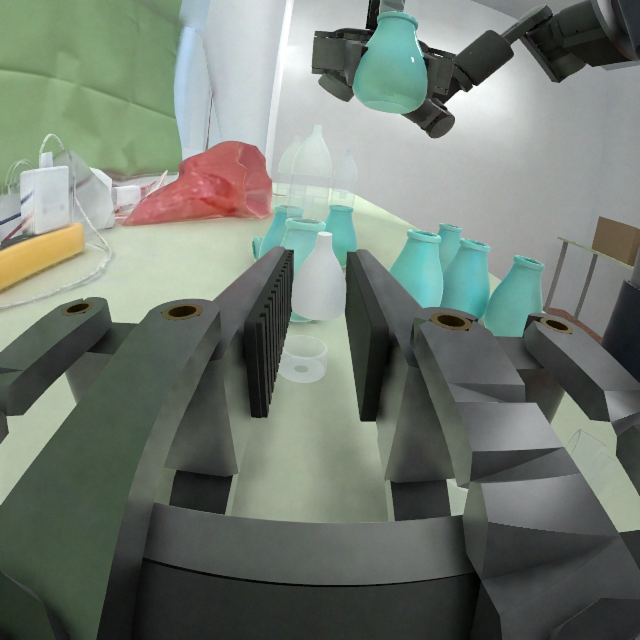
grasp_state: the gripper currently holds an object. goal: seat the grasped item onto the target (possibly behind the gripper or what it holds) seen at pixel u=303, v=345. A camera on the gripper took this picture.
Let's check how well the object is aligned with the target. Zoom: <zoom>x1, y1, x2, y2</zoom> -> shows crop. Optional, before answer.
<zoom>240, 170, 470, 400</zoom>
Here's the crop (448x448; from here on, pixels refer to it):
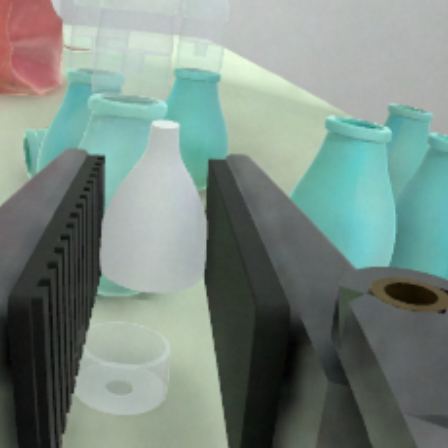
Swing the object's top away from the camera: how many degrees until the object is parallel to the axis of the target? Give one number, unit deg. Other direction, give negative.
7.3
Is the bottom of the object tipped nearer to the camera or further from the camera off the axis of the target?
Further
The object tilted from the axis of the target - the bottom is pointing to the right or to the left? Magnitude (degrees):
Right, 1.2 degrees
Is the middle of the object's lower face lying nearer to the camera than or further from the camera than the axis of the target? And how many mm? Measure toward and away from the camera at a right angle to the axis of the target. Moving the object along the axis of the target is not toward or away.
Nearer, 8 mm
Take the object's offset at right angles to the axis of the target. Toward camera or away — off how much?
8 mm toward the camera.
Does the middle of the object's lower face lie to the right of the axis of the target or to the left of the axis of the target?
Right
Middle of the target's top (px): (124, 342)
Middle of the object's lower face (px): (151, 264)
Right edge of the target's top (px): (171, 347)
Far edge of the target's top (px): (127, 320)
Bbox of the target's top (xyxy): [76, 320, 170, 367]
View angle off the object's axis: 60.4 degrees
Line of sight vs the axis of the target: 60.6 degrees
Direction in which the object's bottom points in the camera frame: [-0.09, 0.84, 0.53]
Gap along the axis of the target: 21 mm
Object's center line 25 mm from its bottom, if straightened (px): (168, 126)
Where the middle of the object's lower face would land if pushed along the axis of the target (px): (139, 363)
